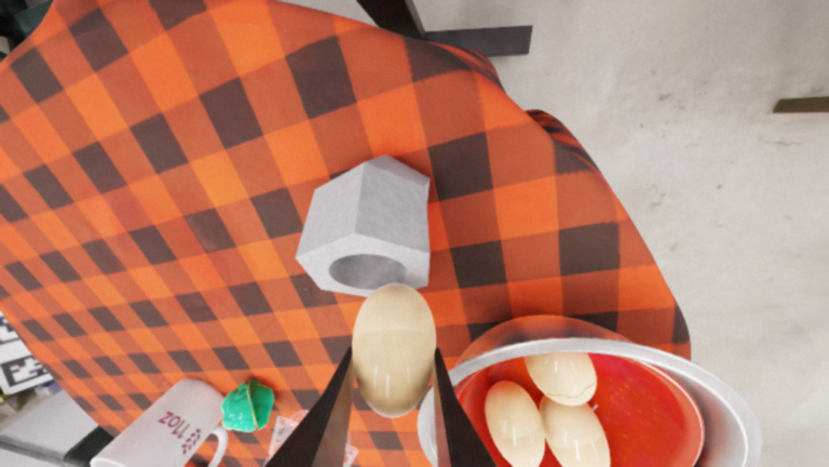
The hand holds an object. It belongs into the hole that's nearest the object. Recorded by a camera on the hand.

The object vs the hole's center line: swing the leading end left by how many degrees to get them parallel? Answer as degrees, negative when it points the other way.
0
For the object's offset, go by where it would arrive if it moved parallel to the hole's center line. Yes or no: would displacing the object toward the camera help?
Yes
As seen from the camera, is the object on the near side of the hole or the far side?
far
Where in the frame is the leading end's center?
(395, 286)
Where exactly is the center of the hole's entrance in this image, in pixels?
(368, 274)
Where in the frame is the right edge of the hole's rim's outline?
(407, 275)
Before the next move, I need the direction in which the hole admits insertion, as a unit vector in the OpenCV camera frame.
[-0.03, -0.81, 0.58]
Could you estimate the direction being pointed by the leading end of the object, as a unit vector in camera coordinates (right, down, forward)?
[-0.03, -0.82, 0.57]
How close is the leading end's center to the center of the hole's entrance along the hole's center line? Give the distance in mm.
3.8 mm
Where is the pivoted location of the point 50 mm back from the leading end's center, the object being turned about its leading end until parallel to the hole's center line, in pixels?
(394, 379)
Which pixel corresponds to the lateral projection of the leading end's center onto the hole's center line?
(368, 279)
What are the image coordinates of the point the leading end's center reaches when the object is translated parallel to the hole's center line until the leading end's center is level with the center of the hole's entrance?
(395, 280)
